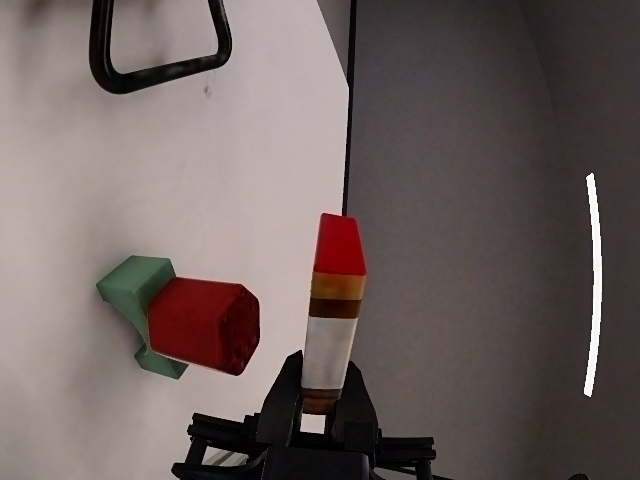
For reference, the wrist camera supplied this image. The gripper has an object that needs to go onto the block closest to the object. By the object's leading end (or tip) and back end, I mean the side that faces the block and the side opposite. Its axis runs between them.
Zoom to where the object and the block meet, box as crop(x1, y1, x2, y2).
crop(90, 130, 440, 480)
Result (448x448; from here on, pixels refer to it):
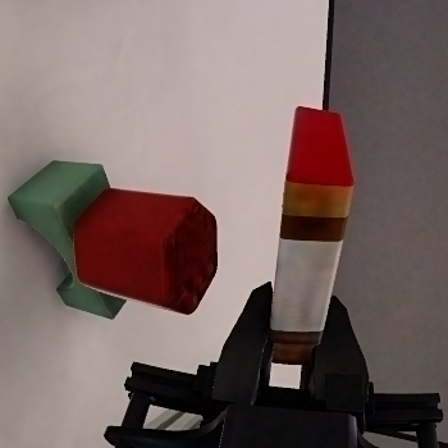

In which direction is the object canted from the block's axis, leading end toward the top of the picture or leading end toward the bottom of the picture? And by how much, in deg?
up, 0.2°

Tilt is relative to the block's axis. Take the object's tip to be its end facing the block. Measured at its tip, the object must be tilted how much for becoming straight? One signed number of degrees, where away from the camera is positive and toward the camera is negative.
+16.4°

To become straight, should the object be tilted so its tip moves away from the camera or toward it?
It should be tilted so its tip moves away from the camera.

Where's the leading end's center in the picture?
(279, 237)

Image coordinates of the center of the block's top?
(195, 257)

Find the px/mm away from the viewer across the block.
1.3

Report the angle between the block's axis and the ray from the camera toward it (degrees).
62.2°

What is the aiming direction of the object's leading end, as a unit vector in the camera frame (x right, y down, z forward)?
[-0.99, -0.11, 0.00]

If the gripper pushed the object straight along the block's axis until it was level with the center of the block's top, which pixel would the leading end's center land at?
(198, 227)
